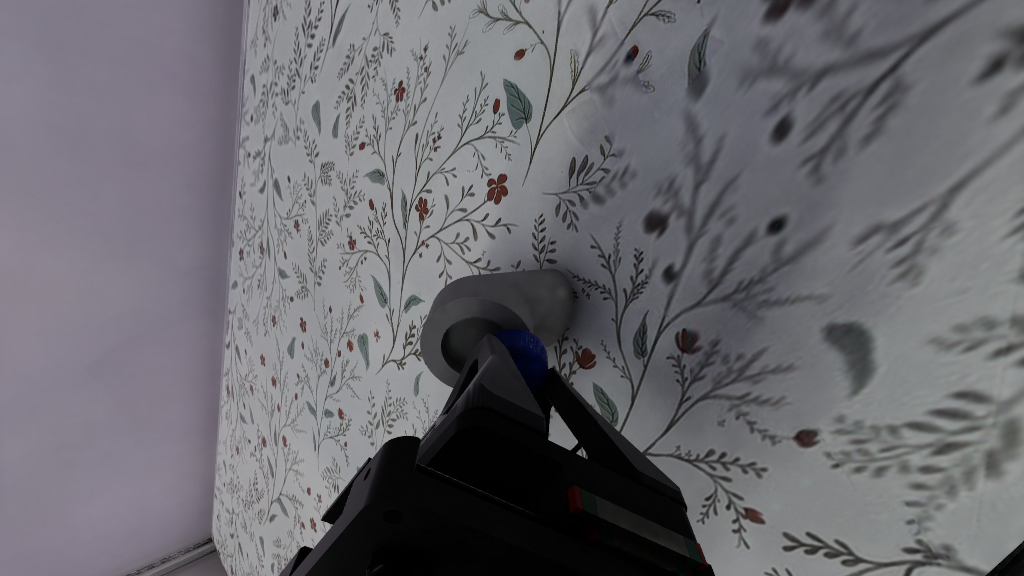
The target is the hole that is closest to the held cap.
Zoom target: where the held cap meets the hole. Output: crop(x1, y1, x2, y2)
crop(370, 240, 590, 460)
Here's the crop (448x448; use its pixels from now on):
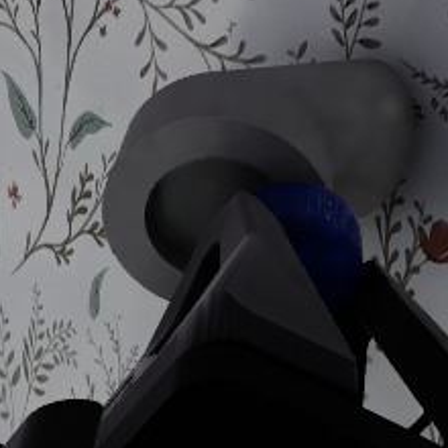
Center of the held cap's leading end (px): (291, 238)
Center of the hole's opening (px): (218, 221)
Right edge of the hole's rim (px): (291, 227)
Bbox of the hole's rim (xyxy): [144, 157, 291, 281]
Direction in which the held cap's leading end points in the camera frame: [0.00, -0.48, 0.87]
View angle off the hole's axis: 34°
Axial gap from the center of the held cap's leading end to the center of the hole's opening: 2 mm
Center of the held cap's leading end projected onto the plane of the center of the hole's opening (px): (292, 233)
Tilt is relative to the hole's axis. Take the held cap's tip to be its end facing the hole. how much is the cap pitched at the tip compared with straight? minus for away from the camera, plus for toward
+4°
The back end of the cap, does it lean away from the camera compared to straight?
Yes
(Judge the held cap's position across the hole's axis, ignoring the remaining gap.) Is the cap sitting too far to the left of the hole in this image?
No
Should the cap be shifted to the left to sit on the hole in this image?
Yes
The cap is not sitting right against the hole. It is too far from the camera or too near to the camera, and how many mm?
Too far from the camera, by 1 mm.
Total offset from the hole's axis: 16 mm
